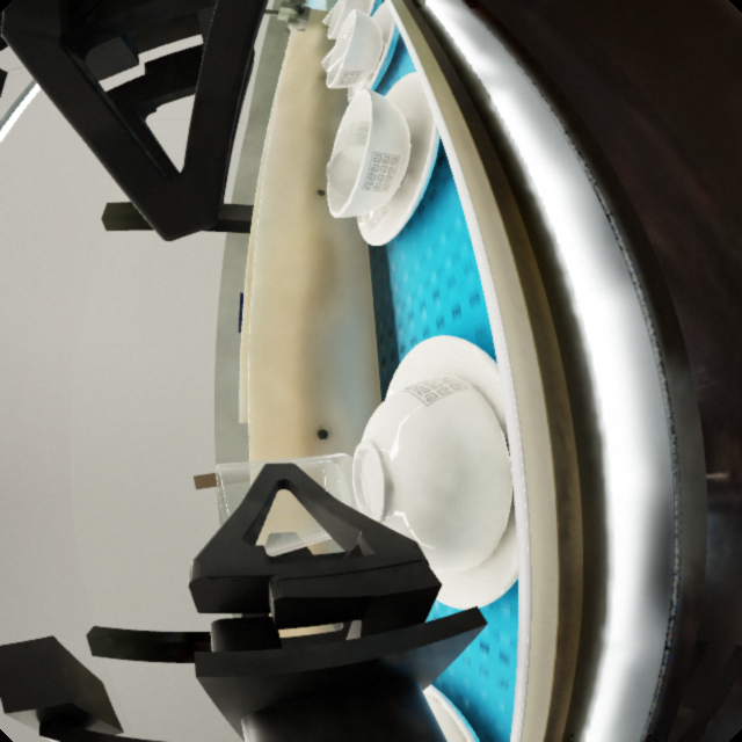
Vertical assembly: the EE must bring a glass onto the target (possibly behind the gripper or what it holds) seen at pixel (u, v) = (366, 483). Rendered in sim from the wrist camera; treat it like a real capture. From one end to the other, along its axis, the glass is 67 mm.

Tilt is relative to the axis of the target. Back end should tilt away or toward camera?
away

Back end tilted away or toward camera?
toward

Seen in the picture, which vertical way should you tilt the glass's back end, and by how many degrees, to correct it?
Up, 6.7°

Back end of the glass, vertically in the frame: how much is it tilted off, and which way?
6.7°, down

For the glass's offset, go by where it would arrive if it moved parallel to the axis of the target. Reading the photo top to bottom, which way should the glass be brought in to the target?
Toward the top

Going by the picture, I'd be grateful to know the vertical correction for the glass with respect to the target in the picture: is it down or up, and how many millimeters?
Up, 2.8 mm

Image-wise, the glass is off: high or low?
Low
